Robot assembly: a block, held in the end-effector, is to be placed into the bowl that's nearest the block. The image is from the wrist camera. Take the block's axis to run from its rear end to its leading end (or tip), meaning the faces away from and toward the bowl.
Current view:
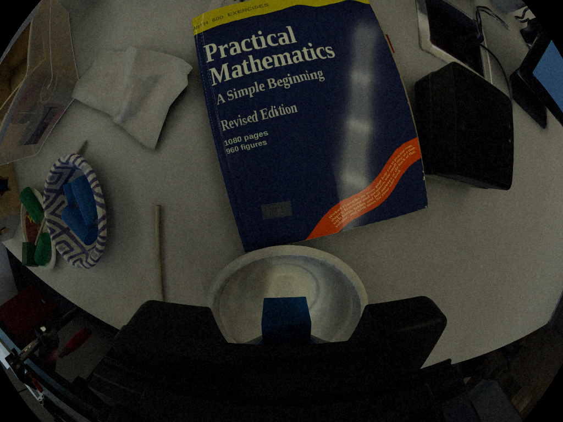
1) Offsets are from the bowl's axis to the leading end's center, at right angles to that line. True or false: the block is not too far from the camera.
True
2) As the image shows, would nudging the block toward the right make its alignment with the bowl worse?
No
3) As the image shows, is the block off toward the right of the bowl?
No
